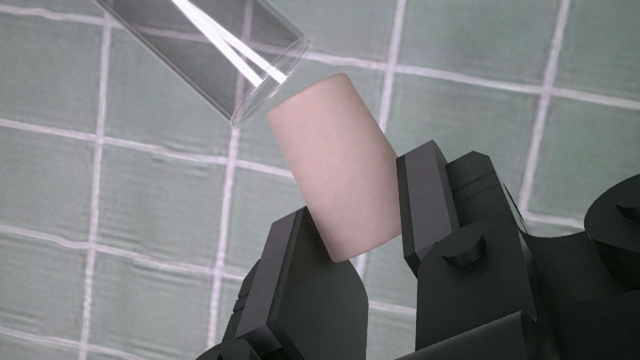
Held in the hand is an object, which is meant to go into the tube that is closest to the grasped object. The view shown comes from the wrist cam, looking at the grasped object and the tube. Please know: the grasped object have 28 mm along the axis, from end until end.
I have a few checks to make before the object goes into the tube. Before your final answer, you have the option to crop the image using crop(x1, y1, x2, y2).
crop(180, 0, 530, 350)
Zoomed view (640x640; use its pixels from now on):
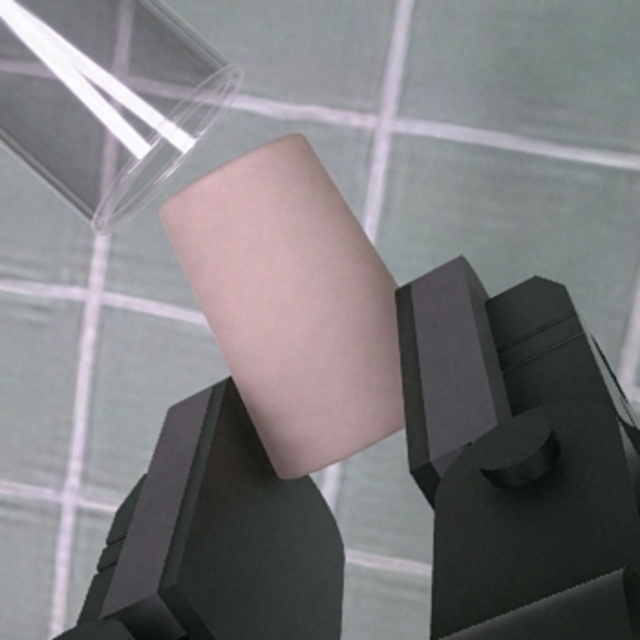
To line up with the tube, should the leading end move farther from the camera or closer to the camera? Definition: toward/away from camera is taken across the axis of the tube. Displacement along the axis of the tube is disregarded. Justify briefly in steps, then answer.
Leading end at x=228, y=170, tube at x=173, y=155
Gap along the axis ≈ 4.1 mm
Pushed straight in, it lands at x=196, y=141
Its miss has a component of 6.9 px farther from the camera
Scale that way ≈ 1.54 px/mm
Offset = 6.9 / 1.54 = 4.5 mm
=> closer
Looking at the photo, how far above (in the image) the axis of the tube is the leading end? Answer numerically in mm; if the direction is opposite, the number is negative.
2.3
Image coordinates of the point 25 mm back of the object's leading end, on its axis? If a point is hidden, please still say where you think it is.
x=355, y=407
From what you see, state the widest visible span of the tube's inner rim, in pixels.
191 px
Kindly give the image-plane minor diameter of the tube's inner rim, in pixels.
28 px
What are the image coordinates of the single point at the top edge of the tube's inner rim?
x=237, y=83
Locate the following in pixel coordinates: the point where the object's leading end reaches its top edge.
x=302, y=130
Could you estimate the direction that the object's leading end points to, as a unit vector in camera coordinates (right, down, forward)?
[-0.47, -0.88, -0.01]
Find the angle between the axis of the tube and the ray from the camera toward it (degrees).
82°
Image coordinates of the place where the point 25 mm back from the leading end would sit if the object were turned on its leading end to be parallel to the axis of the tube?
x=429, y=349
